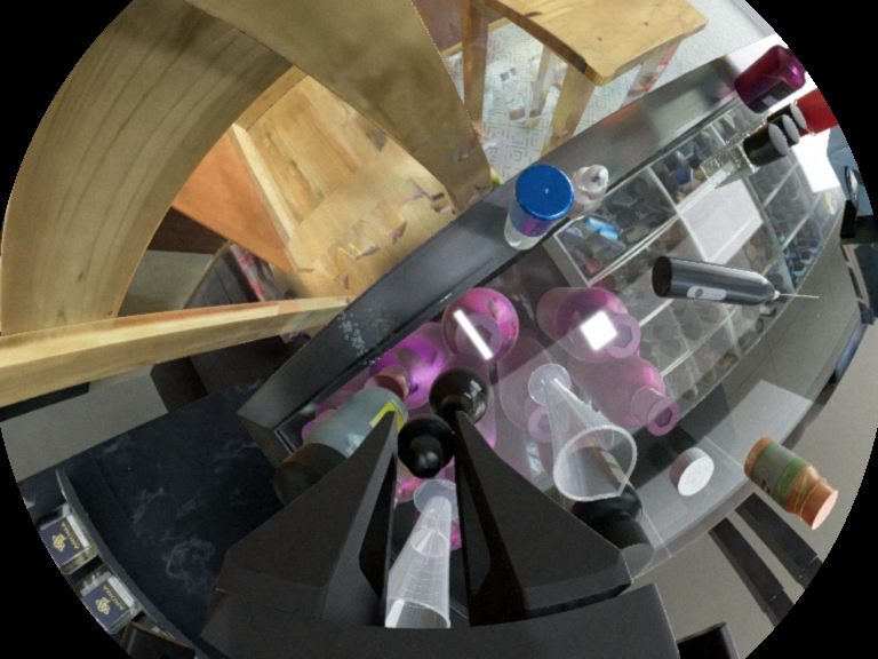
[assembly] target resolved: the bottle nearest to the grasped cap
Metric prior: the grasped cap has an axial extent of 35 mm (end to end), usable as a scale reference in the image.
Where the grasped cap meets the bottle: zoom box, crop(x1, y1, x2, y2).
crop(340, 360, 520, 540)
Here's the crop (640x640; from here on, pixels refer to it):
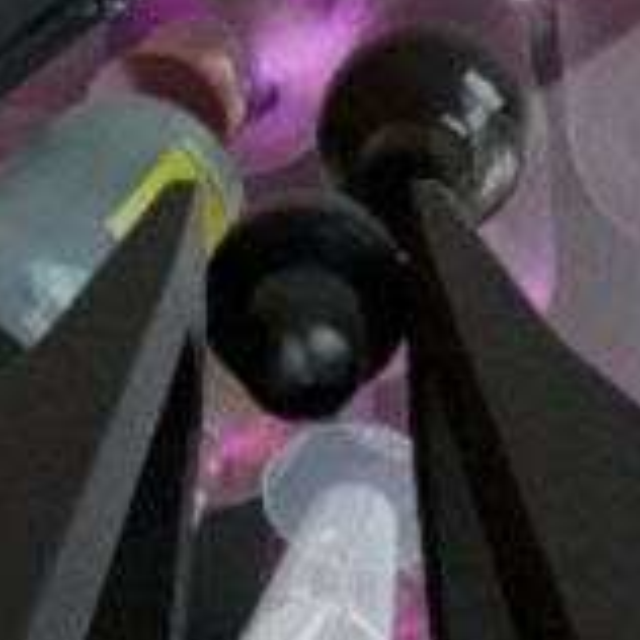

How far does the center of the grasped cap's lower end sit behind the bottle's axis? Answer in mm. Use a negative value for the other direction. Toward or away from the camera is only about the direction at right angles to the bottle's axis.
-0.5

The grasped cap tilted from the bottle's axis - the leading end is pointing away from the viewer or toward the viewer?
Away

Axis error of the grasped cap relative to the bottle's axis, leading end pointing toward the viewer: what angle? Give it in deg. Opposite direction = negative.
-17

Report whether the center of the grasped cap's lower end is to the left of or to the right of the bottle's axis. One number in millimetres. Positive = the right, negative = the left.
-8.0

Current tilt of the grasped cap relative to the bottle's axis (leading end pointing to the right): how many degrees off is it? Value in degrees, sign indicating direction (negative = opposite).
-6

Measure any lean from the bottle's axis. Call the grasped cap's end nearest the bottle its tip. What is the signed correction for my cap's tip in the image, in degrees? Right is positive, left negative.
6°

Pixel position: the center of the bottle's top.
x=403, y=201

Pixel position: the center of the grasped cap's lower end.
x=306, y=281

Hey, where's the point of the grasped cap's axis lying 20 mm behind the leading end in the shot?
x=303, y=329

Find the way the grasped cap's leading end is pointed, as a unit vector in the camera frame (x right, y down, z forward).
[-0.03, 0.12, 0.99]

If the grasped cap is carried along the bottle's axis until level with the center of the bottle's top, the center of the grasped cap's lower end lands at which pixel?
x=350, y=179

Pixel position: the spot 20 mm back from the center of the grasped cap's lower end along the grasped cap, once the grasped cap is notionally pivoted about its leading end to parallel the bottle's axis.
x=266, y=373

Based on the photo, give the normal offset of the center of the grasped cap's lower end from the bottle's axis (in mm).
8.0
